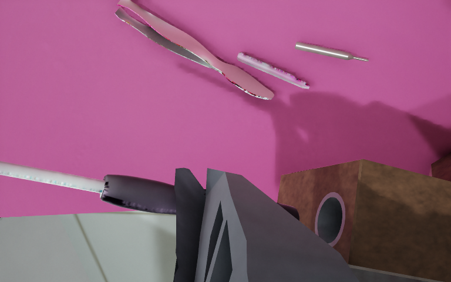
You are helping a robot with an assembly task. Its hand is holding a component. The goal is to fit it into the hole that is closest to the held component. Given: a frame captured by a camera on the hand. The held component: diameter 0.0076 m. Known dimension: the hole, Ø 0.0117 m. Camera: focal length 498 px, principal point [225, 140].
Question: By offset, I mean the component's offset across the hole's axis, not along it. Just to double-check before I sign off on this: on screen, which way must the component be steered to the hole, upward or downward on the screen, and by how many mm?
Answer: Upward, 2.1 mm
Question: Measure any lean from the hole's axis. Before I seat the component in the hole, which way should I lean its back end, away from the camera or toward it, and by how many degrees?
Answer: Away from the camera, by 7 degrees.
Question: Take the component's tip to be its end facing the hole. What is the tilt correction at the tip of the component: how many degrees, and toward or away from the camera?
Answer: 7° toward the camera
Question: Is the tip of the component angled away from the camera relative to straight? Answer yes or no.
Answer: yes
